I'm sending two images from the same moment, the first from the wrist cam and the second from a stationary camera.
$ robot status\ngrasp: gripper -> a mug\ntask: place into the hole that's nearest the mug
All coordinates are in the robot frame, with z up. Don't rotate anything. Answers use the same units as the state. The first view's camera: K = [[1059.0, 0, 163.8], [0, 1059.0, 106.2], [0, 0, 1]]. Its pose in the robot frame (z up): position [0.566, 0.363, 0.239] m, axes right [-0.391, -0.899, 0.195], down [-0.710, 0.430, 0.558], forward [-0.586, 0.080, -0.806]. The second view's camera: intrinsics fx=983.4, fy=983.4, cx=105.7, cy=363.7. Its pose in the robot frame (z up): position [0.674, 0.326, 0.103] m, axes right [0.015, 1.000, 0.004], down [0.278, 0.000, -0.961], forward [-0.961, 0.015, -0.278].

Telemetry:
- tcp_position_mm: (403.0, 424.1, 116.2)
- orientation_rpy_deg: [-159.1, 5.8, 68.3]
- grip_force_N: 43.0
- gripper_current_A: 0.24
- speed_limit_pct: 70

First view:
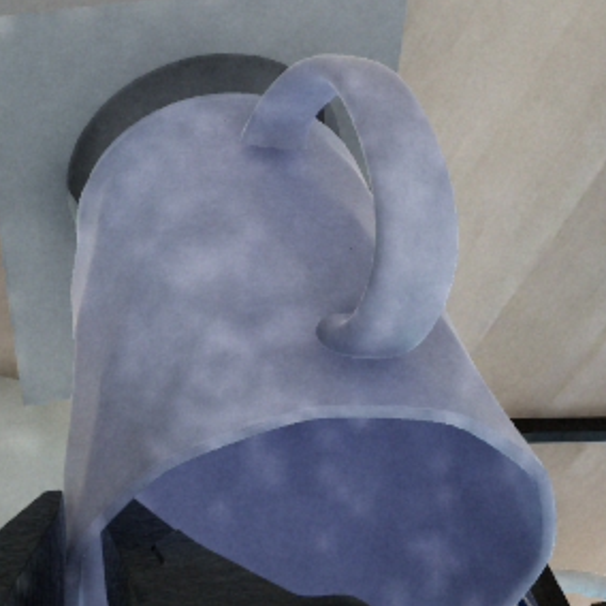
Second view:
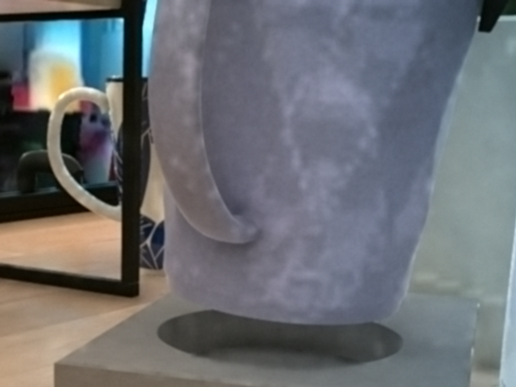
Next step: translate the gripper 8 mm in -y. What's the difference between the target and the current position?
(0.0, -8.0, 0.0)
